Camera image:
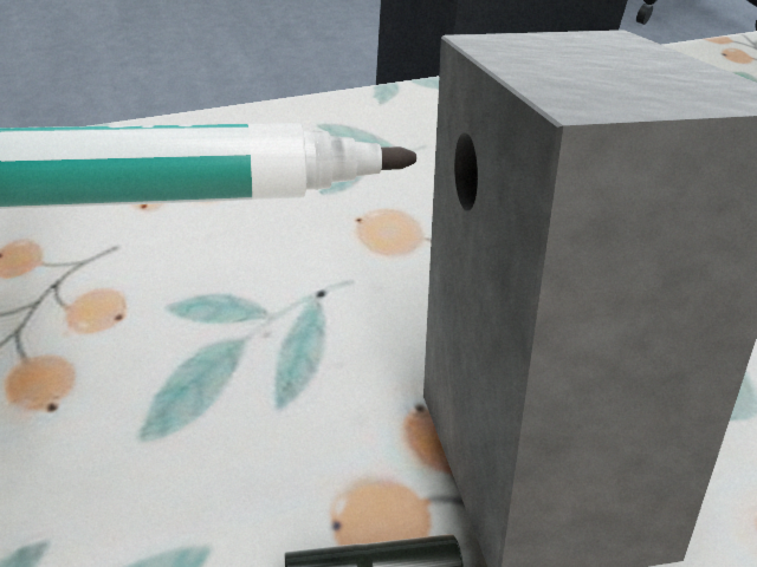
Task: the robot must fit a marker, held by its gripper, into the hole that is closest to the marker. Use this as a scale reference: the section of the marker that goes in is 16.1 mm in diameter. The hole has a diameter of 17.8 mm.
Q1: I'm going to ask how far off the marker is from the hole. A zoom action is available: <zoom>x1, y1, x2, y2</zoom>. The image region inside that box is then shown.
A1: <zoom>180, 0, 570, 390</zoom>
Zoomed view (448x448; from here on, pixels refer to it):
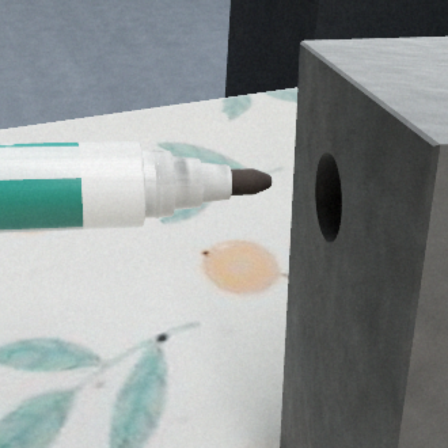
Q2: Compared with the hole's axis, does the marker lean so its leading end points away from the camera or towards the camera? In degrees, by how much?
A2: away, 1°
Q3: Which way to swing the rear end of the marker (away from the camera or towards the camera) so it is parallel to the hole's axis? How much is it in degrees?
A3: away, 1°
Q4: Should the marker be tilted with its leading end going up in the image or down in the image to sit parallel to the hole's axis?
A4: up
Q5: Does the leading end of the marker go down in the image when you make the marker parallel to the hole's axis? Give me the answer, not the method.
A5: no
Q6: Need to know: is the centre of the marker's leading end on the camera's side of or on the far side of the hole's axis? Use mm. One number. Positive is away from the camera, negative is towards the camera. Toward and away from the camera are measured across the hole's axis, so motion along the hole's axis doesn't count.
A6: 1
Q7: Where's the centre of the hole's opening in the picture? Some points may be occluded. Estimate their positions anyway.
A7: (327, 197)
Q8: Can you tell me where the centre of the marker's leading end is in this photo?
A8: (271, 181)
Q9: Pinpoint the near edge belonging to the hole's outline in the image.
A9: (341, 197)
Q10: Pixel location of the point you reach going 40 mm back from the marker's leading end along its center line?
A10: (64, 186)
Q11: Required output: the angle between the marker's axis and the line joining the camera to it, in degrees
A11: 76°
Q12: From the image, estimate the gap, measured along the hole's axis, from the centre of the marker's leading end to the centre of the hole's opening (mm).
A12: 11 mm
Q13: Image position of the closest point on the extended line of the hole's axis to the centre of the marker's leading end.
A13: (273, 201)
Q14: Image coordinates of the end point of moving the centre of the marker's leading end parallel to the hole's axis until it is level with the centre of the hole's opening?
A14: (326, 178)
